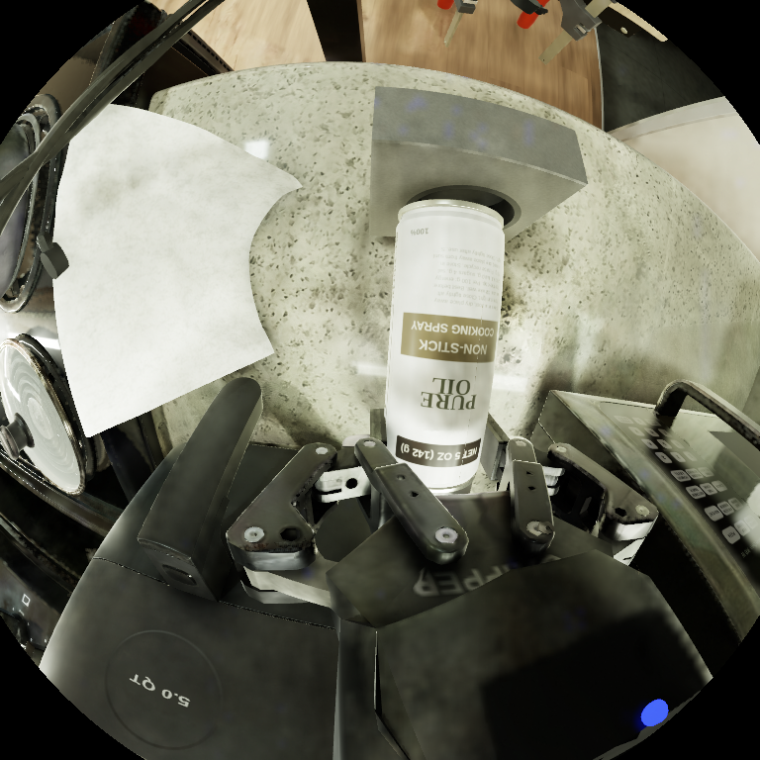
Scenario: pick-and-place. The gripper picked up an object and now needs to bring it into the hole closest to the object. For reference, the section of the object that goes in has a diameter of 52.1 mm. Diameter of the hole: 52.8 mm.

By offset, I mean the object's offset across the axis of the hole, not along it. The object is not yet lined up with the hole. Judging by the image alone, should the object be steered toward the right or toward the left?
Toward the right
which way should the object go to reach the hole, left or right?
right
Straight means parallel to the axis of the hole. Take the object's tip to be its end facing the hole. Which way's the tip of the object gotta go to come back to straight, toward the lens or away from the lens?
Away
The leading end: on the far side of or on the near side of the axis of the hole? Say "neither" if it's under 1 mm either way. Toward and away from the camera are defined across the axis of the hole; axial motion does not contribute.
Near side
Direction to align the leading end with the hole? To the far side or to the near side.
Far side
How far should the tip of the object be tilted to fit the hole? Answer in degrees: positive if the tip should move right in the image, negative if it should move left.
-3°
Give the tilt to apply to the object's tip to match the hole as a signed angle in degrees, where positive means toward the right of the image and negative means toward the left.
-3°
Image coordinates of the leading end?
[451, 217]
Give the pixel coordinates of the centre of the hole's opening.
[462, 213]
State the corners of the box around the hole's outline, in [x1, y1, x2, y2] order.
[411, 188, 514, 232]
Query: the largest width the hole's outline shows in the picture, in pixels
103 px
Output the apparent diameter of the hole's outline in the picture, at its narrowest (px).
44 px
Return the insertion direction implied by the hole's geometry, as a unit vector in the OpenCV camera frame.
[0.04, -0.99, -0.10]
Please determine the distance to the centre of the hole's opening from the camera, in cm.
16.5 cm
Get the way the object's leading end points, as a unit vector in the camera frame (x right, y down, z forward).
[0.06, -0.97, -0.22]
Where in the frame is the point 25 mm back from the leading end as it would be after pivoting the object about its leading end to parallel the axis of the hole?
[451, 265]
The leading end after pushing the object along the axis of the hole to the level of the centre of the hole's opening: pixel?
[450, 207]
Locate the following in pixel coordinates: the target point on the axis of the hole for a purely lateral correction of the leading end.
[463, 223]
